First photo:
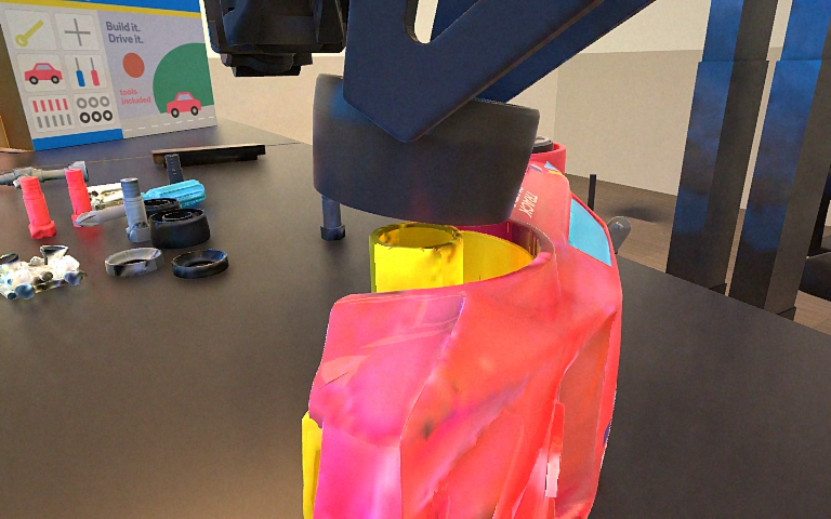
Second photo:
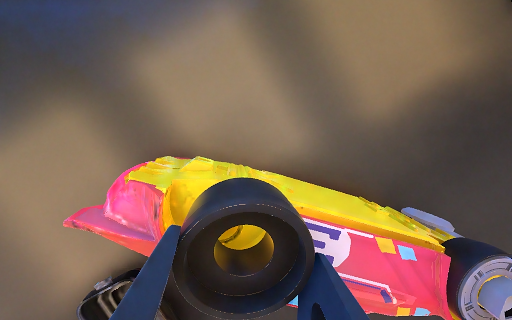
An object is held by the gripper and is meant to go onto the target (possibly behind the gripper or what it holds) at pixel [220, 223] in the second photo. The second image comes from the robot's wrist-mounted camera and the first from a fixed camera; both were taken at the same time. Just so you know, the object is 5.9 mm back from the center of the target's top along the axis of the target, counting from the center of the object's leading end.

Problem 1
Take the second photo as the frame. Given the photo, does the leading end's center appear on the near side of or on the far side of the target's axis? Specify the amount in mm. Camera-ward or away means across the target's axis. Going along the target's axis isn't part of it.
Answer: 0.5 mm to the near side

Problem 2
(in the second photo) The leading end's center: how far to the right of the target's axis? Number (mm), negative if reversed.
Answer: 8.6

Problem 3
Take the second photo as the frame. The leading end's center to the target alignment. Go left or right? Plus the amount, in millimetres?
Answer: 8.6 mm left

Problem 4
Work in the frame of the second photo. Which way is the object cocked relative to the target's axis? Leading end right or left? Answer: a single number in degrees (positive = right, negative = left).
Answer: -2

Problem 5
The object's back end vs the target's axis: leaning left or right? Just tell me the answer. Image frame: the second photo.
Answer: Right

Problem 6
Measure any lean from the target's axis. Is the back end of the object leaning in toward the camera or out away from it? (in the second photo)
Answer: away

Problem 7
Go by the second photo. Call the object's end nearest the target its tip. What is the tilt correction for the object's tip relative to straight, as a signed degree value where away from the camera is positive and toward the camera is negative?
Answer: +10°

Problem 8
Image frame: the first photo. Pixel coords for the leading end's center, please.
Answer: [412, 197]

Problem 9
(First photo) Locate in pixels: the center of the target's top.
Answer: [416, 234]

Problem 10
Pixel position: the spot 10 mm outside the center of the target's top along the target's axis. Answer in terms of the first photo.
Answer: [415, 187]

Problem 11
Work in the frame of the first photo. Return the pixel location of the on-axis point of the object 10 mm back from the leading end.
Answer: [419, 152]

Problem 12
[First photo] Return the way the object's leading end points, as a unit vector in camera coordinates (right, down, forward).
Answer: [-0.16, 0.94, 0.32]

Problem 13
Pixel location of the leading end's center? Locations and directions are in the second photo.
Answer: [241, 227]

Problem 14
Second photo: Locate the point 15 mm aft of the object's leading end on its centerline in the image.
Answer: [244, 250]

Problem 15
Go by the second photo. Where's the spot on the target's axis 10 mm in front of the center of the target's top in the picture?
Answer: [219, 233]

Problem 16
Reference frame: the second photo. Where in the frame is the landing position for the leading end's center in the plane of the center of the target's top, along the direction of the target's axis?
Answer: [240, 221]

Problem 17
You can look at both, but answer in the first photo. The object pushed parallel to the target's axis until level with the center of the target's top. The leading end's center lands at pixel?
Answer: [413, 222]
